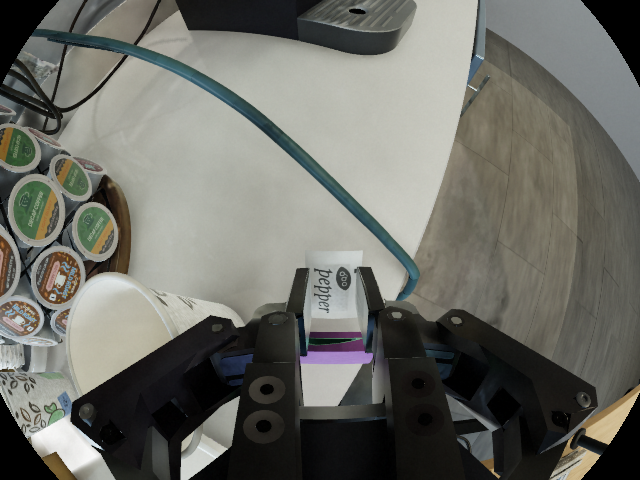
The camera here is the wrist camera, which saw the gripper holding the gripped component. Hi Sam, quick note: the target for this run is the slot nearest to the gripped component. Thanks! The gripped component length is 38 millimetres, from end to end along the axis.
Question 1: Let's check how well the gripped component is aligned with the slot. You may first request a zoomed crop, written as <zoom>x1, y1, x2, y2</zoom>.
<zoom>260, 240, 400, 380</zoom>
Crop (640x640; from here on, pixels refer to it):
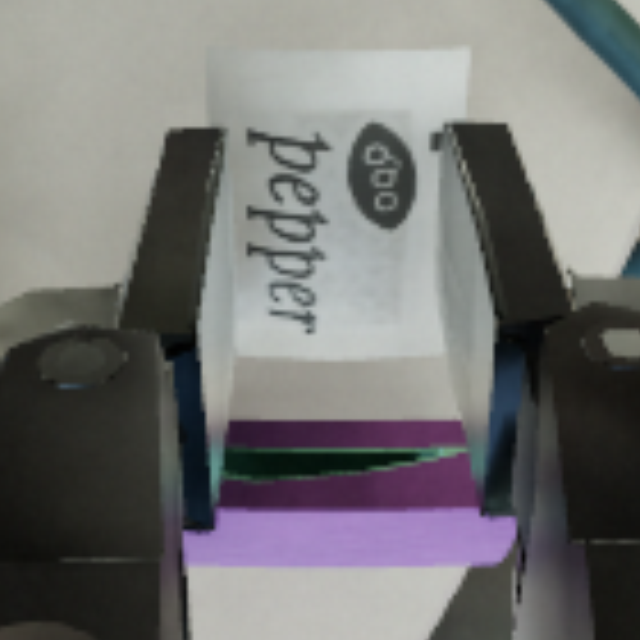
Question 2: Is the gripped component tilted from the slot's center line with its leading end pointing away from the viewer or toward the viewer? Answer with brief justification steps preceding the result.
If it were straight, the gripped component would be seen about 26° from end-on
It's seen about 53° from end-on
Its back end leans 53 - 26 = 27° away from the viewer, so its leading end points toward the viewer
Answer: Toward
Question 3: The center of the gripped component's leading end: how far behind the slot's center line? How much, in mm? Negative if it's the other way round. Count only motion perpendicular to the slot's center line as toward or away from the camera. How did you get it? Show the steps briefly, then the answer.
Leading end at [330, 356], slot at [321, 465]
Gap along the axis ≈ 4.2 mm
Pushed straight in, it lands at [330, 372]
Its miss has a component of 93.6 px away from the viewer
Scale that way ≈ 7.84 px/mm
Offset = 93.6 / 7.84 = 11.9 mm
Answer: 11.9
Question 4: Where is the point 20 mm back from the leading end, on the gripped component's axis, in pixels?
[334, 206]
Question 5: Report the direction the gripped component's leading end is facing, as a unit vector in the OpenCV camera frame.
[0.00, 0.95, 0.32]
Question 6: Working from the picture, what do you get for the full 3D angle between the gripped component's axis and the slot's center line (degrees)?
27
